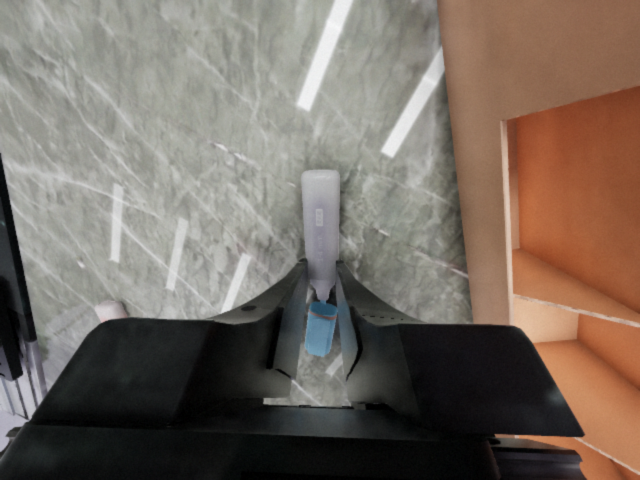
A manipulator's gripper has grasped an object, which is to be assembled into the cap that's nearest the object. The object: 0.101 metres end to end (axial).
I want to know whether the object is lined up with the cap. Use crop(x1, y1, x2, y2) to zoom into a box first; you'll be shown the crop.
crop(290, 250, 390, 350)
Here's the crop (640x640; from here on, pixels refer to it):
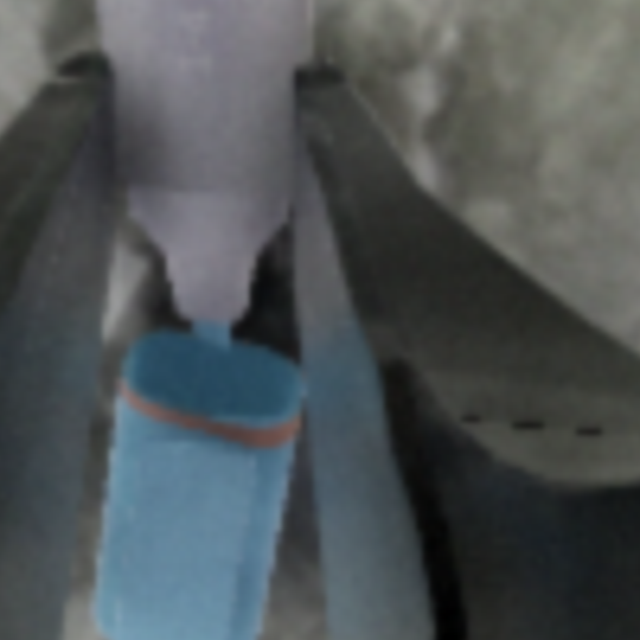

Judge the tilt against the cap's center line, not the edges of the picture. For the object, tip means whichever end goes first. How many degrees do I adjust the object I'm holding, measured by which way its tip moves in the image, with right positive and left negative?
-8°

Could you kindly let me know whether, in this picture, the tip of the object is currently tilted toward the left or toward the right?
The tip is tilted toward the right.

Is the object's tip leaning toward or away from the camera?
It's leaning away from the camera.

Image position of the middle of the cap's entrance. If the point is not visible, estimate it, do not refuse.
(214, 375)

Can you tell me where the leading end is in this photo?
(219, 344)

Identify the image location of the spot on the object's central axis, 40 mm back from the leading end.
(214, 66)

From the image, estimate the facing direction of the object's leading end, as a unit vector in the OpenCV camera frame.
[0.02, 0.91, 0.41]

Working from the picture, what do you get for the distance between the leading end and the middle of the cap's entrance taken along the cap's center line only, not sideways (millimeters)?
5.1 mm

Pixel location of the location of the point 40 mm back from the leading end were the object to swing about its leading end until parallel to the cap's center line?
(263, 62)

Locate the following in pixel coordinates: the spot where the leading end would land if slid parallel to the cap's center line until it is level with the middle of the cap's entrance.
(214, 376)
